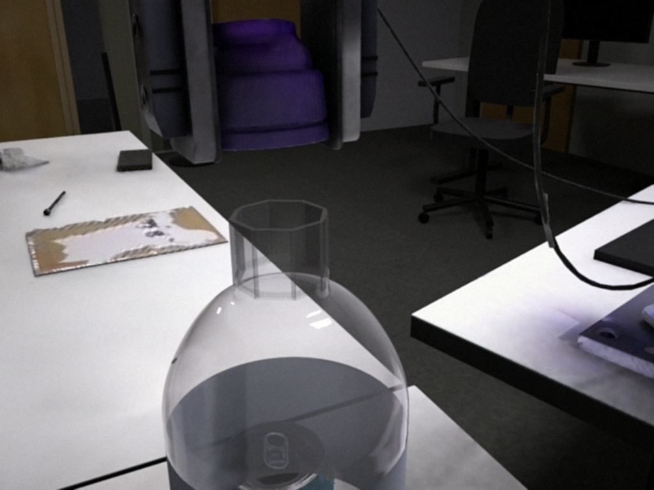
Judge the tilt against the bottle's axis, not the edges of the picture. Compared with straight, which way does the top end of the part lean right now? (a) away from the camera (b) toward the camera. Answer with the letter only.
a

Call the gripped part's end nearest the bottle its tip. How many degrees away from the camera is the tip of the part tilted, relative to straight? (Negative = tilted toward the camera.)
-7°

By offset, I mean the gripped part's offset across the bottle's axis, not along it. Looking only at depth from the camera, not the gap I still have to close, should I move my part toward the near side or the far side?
Toward the far side.

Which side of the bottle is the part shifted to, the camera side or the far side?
The camera side, 1.5 mm.

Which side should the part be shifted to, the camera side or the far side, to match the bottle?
The far side, 1.5 mm.

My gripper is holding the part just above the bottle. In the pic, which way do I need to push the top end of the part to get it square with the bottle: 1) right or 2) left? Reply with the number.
1

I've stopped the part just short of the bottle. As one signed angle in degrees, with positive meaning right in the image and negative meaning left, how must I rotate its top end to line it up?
3°

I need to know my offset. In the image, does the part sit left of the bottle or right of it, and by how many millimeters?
Left of it, 2.8 mm

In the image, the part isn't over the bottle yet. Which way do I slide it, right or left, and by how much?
Right, 2.8 mm
